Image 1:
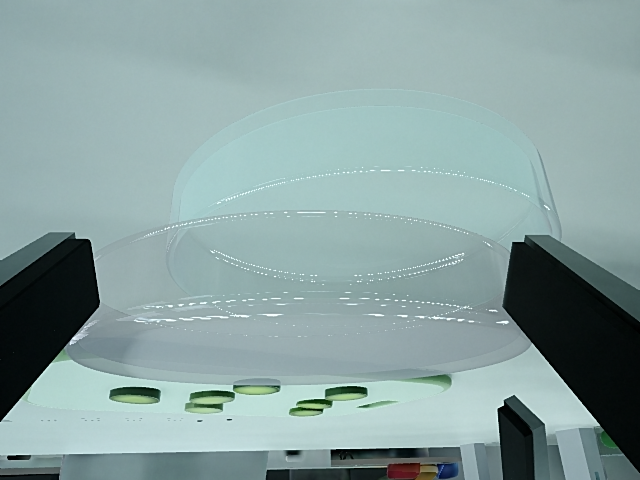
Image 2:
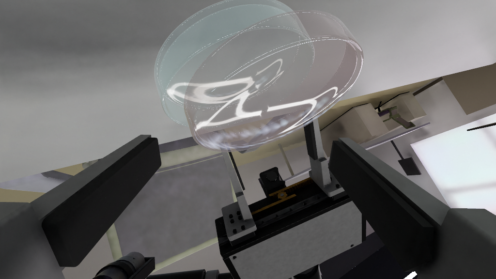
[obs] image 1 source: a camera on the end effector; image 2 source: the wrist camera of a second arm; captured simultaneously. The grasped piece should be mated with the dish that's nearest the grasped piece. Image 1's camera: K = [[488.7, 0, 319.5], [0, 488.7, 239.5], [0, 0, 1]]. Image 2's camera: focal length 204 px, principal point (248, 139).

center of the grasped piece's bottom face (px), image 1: (302, 297)
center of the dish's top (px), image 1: (359, 275)
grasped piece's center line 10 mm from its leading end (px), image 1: (303, 336)
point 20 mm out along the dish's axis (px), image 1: (365, 351)
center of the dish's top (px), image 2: (242, 92)
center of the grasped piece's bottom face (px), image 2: (267, 91)
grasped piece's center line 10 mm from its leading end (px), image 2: (273, 103)
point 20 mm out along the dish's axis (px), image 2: (253, 119)
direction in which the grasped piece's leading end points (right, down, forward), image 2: [-0.36, -0.87, 0.35]
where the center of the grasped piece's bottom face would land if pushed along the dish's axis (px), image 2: (264, 84)
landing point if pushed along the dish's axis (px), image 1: (302, 277)
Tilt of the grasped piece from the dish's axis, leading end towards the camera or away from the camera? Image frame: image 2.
away
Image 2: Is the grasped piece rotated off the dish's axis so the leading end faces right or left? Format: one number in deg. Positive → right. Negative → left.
-1
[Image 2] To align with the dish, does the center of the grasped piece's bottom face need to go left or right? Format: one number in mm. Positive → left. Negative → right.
+15
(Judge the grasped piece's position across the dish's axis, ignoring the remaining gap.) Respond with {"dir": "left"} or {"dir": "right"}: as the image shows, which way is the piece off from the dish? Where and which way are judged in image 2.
{"dir": "right"}
